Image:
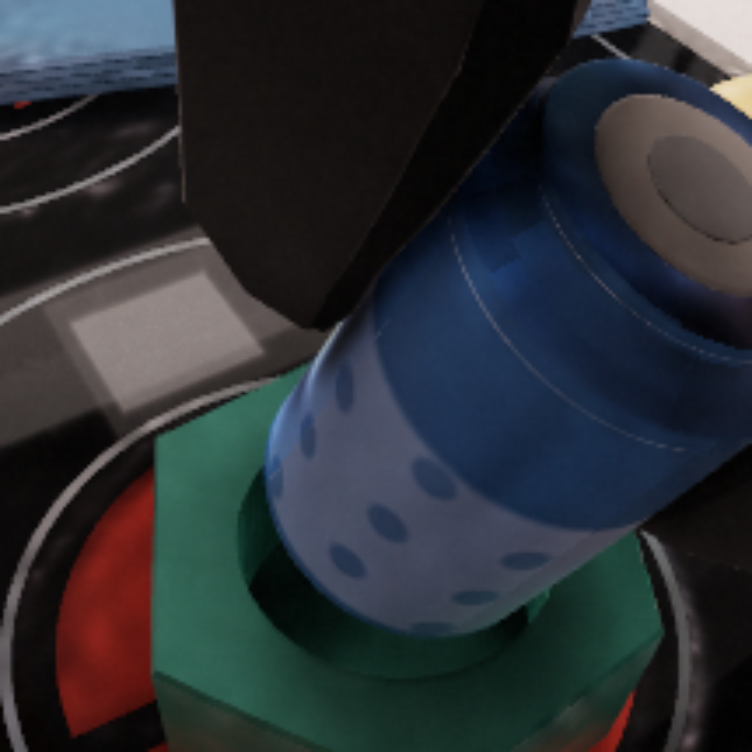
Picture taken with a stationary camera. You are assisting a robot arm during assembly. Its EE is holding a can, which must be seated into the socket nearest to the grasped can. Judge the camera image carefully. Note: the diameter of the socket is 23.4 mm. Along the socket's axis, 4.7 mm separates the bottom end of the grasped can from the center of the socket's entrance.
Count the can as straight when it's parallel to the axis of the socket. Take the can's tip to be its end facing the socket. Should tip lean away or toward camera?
toward
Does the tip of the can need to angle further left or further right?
Further right
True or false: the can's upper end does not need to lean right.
true
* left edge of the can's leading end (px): (262, 448)
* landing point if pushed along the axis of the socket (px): (403, 532)
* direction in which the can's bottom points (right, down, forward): [-0.34, 0.62, 0.71]
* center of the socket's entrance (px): (398, 533)
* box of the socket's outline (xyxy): [236, 410, 557, 677]
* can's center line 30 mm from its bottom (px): (651, 246)
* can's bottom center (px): (408, 495)
